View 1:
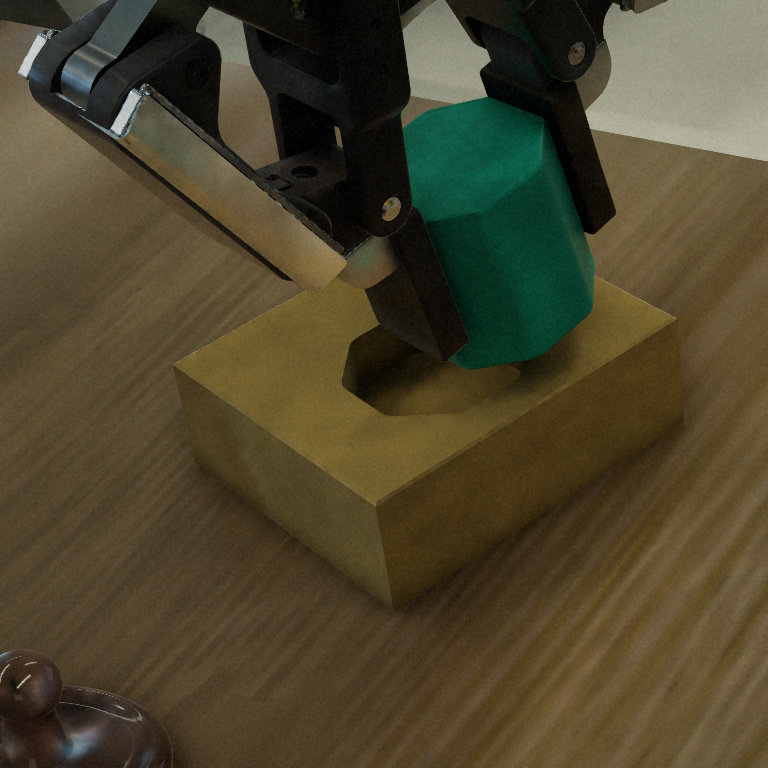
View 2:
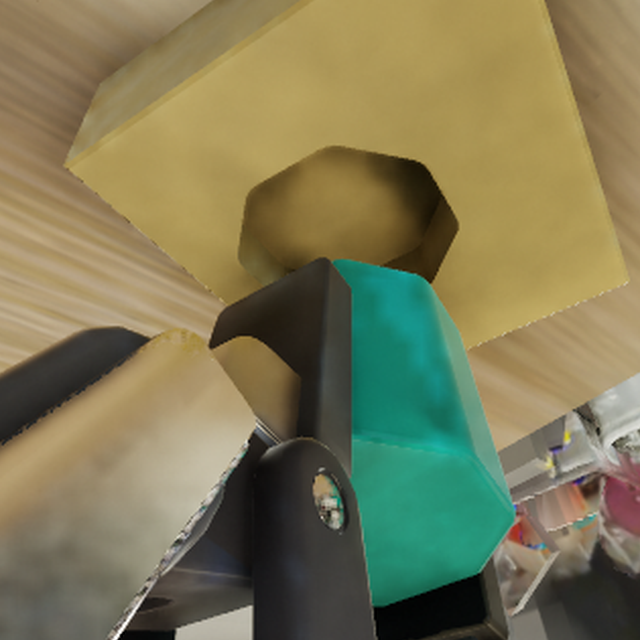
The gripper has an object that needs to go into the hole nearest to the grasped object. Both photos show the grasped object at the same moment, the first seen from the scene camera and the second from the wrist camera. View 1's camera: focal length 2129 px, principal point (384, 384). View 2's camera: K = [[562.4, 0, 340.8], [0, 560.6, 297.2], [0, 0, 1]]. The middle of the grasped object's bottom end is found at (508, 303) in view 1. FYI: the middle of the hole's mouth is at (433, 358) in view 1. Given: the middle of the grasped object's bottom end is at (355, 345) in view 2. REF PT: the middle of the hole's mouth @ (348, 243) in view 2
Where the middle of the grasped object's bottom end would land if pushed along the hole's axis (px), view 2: (350, 307)
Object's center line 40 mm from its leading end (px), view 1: (453, 157)
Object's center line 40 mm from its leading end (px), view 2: (365, 536)
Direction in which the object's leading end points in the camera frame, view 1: [0.31, 0.70, 0.65]
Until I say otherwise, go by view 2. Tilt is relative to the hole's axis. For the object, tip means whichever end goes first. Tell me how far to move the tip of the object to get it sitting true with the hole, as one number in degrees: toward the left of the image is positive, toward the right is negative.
3°
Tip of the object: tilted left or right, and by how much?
Right by 3°
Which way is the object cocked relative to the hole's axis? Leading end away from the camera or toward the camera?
Away
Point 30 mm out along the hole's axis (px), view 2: (369, 377)
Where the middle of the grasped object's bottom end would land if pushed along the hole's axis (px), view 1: (513, 342)
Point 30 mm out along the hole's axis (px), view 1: (416, 240)
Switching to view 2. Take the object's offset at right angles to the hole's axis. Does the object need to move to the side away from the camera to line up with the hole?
No
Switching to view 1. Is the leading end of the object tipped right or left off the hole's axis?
Right
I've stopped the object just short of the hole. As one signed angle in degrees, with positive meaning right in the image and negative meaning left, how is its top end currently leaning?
-11°
